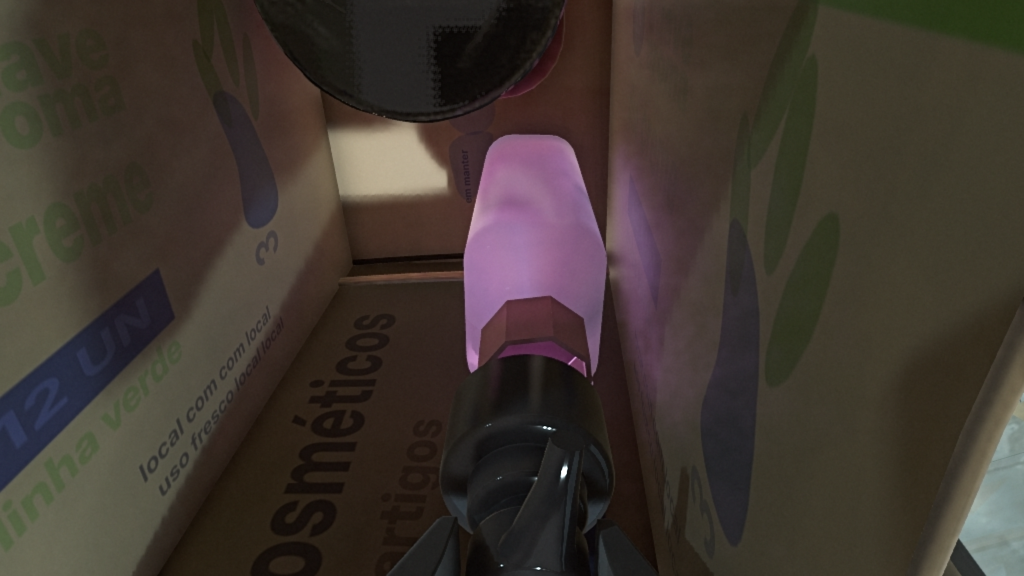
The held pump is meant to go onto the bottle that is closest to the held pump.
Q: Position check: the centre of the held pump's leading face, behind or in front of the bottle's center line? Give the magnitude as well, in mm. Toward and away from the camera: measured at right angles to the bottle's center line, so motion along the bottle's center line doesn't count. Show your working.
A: Leading end at x=526, y=419, bottle at x=535, y=385
Gap along the axis ≈ 12.0 mm
Pushed straight on, it lands at x=525, y=387
Its miss has a component of 1.4 px away from the viewer
Scale that way ≈ 3.24 px/mm
Offset = 1.4 / 3.24 = 0.4 mm
Answer: behind, 0.4 mm
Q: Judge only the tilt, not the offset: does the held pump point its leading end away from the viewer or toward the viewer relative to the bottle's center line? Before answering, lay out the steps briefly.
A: If it were straight, the held pump would be seen about 41° from end-on
It's seen about 37° from end-on
Its back end leans 41 - 37 = 4° toward the viewer, so its leading end points away from the viewer
Answer: away
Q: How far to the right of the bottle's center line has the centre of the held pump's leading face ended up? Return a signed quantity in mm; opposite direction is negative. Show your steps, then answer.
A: Leading end at x=526, y=419, bottle at x=535, y=385
Gap along the axis ≈ 12.0 mm
Pushed straight on, it lands at x=525, y=387
Its miss has a component of 10.2 px to the left
Scale that way ≈ 4.06 px/mm
Offset = 10.2 / 4.06 = 2.5 mm
Answer: -2.5
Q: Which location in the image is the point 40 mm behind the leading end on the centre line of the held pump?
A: x=527, y=563
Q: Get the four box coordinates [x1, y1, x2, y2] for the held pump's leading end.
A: [450, 354, 603, 478]
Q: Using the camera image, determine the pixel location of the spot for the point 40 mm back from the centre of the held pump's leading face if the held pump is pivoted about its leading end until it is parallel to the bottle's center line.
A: x=529, y=572
